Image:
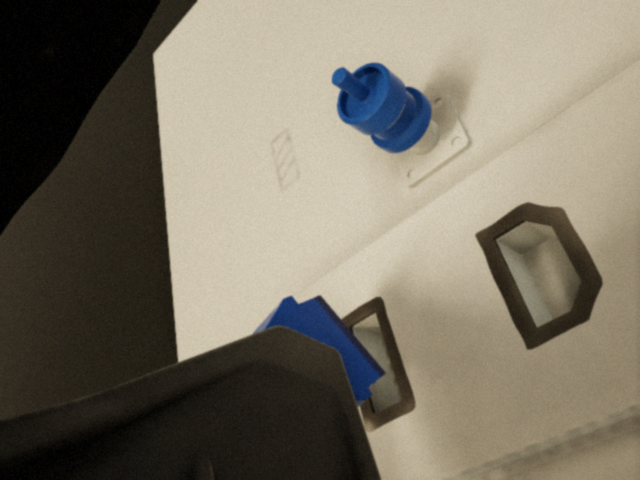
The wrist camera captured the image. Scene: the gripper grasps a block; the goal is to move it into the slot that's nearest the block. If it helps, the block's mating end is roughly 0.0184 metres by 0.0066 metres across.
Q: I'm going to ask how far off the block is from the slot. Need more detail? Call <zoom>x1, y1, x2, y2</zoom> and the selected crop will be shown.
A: <zoom>280, 260, 500, 480</zoom>
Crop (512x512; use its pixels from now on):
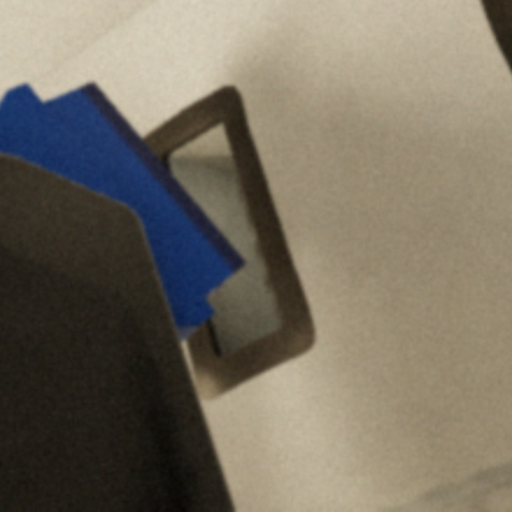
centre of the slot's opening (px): (218, 235)
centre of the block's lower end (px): (143, 194)
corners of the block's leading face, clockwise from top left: (94, 80), (247, 263), (193, 310), (47, 131)
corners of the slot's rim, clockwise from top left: (159, 153), (221, 116), (285, 327), (215, 361)
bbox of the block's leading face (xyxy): [47, 80, 247, 310]
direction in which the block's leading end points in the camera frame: [0.51, -0.13, 0.85]
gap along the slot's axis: 13 mm
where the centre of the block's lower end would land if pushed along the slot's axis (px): (240, 219)

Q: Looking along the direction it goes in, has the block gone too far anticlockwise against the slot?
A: Yes

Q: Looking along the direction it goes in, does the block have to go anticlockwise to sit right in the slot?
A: No

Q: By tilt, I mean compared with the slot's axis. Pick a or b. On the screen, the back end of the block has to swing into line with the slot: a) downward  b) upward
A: b

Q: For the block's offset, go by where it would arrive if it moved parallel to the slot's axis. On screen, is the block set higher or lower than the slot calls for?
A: higher

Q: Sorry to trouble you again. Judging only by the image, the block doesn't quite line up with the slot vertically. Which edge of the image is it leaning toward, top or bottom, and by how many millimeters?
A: Top, 2 mm

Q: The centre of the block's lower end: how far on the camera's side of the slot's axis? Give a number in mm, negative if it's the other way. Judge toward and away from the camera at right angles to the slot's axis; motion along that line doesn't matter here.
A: 2

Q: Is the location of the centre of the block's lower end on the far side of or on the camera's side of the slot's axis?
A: camera's side

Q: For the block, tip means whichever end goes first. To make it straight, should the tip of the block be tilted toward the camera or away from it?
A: The tip should be tilted 16.1° toward the camera.
